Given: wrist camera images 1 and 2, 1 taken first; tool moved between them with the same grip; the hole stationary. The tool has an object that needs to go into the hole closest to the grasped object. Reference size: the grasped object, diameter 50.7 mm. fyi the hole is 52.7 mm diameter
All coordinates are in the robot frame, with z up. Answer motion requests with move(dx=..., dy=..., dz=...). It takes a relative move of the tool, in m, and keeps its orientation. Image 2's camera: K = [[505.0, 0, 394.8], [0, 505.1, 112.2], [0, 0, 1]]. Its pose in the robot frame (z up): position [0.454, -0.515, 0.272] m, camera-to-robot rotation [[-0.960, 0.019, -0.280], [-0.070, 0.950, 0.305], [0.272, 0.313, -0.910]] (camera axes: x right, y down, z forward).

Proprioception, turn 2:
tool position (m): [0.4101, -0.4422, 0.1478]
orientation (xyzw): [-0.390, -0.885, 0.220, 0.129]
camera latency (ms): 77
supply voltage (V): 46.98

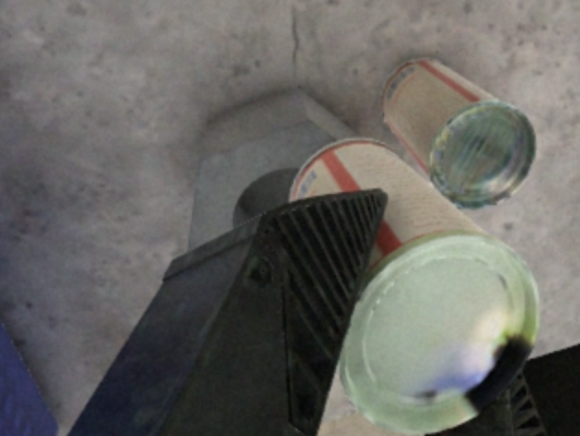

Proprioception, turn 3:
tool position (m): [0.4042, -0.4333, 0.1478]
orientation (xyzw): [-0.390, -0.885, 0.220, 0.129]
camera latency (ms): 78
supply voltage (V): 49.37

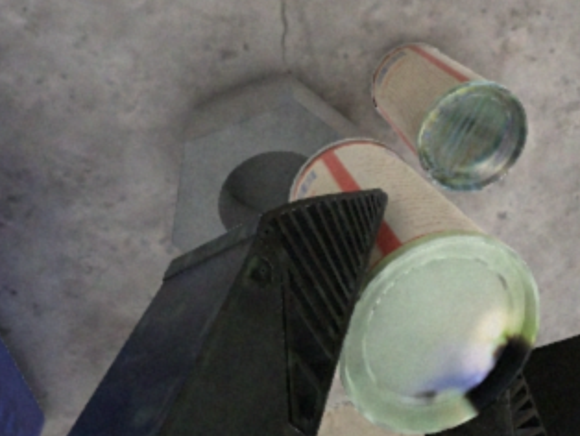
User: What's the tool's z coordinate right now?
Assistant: 0.1478 m

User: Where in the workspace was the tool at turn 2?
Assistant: [0.4101, -0.4422, 0.1478]

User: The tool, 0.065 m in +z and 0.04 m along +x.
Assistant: move(dx=0.0400, dy=0.0000, dz=0.0650)

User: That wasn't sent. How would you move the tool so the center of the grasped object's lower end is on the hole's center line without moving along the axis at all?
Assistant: move(dx=0.0268, dy=0.0224, dz=0.0000)
